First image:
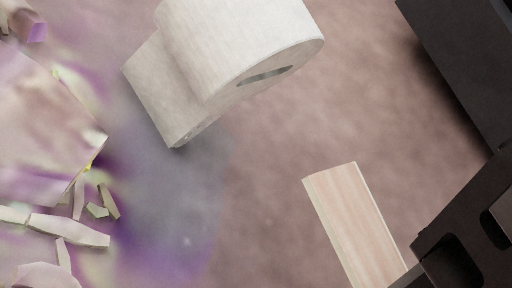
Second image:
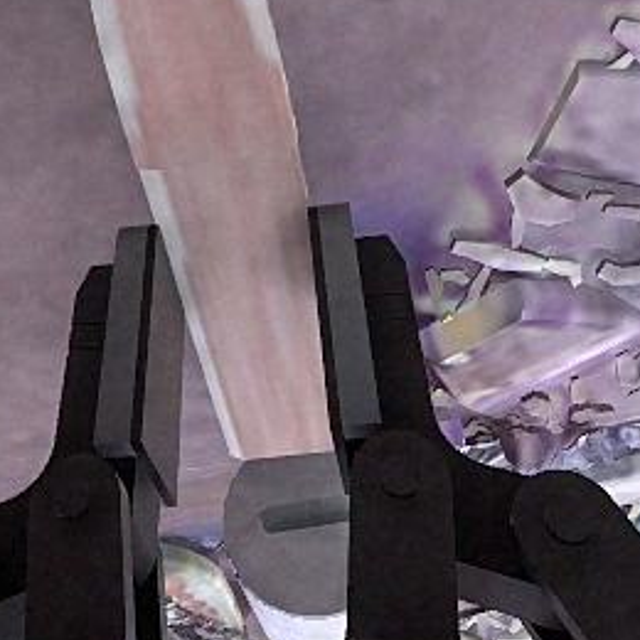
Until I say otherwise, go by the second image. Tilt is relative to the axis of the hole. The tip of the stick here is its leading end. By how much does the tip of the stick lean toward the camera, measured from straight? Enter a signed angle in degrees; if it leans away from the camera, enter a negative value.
3°
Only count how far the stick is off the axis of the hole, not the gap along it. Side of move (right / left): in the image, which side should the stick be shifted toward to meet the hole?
Left
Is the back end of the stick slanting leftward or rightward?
It slants rightward.
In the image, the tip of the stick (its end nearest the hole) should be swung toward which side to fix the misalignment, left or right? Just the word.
right
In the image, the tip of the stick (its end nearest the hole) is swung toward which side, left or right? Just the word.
left
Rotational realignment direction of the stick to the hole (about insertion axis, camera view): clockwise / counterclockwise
counterclockwise
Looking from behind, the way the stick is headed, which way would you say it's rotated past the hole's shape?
Clockwise.
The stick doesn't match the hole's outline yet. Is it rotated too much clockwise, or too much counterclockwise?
It's rotated too much clockwise.
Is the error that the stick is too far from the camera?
No
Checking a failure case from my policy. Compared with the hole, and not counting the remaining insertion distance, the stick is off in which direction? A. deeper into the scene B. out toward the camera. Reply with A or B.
B
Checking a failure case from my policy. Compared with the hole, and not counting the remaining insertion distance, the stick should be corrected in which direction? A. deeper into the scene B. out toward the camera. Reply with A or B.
A
